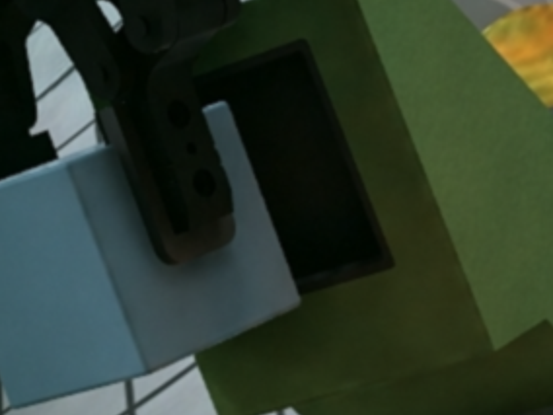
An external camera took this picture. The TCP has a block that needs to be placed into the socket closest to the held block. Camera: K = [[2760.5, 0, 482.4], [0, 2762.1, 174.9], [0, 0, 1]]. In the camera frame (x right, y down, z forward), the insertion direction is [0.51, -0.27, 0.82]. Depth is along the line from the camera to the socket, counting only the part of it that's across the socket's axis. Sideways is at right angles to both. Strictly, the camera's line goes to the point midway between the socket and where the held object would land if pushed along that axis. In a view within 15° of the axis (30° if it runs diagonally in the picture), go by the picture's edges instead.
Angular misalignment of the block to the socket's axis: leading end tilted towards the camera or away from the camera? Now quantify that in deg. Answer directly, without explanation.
Towards, 8°
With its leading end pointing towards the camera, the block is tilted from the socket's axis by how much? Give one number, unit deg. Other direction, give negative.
+8
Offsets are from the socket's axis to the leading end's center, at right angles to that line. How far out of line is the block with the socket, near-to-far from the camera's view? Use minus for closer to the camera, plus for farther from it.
+18.5 mm
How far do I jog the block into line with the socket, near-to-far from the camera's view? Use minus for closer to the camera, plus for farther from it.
-18.5 mm
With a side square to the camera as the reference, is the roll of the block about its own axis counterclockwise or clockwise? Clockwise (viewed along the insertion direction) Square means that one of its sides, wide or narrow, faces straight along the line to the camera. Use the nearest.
Clockwise
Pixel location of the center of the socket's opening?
[259, 181]
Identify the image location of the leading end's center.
[197, 222]
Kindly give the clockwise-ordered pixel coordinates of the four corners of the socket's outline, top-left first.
[139, 107], [300, 46], [384, 259], [220, 310]
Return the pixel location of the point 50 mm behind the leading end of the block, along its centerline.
[38, 288]
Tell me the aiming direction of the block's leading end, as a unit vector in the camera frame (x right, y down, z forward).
[0.62, -0.27, 0.73]
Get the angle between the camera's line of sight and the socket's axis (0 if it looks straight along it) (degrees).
39°
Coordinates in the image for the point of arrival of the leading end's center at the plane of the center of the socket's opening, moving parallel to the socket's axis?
[208, 217]
